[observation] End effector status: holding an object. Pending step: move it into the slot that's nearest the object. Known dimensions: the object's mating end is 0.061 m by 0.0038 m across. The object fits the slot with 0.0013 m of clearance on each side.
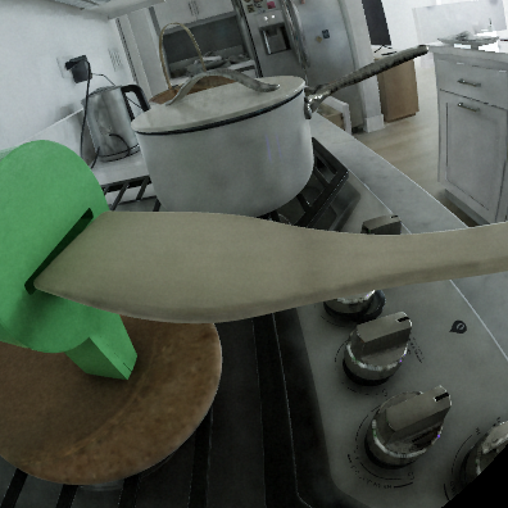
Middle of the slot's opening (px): (63, 246)
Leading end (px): (70, 244)
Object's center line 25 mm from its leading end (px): (116, 252)
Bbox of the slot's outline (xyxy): [22, 206, 94, 296]
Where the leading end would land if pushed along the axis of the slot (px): (63, 245)
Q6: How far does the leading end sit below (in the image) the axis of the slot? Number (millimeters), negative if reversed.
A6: -0.5
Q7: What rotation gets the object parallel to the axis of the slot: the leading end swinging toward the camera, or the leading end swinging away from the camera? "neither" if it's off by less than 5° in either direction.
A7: neither
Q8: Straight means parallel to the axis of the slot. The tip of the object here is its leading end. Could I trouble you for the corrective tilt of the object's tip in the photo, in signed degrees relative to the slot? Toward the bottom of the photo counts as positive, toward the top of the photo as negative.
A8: +9°
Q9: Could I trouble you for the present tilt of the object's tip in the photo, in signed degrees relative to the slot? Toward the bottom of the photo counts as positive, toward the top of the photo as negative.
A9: -9°
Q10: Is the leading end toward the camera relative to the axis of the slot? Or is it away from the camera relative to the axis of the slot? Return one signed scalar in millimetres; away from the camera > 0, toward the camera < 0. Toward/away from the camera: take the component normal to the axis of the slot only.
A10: -0.3
